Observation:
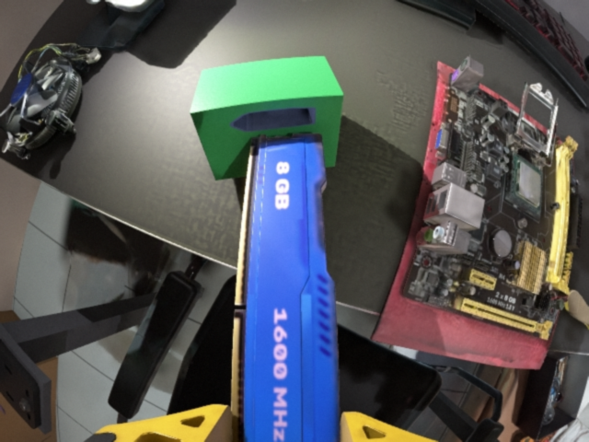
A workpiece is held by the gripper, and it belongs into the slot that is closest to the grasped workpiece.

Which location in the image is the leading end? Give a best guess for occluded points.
[286, 136]
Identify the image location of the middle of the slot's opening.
[272, 119]
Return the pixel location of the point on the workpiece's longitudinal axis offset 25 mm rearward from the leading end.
[285, 177]
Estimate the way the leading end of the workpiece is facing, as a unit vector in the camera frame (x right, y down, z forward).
[-0.01, -0.87, 0.49]
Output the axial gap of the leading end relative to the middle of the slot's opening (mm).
4
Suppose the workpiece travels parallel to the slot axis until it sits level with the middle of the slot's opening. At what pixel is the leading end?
[285, 131]
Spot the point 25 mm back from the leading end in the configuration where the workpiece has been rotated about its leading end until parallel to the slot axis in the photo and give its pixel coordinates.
[292, 176]
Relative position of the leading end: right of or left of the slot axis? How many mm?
5 mm right
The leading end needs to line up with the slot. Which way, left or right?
Left
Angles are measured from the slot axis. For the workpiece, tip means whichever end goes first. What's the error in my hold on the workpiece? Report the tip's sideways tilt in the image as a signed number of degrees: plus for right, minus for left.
6.7°
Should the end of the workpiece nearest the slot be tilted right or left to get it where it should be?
left
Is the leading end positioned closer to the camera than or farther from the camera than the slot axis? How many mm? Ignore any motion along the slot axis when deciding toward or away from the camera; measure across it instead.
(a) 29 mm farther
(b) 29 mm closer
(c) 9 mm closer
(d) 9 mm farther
d
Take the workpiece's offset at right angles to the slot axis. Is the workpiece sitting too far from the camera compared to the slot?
Yes
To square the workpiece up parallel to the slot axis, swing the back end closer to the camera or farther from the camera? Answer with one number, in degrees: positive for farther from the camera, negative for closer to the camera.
-0.9
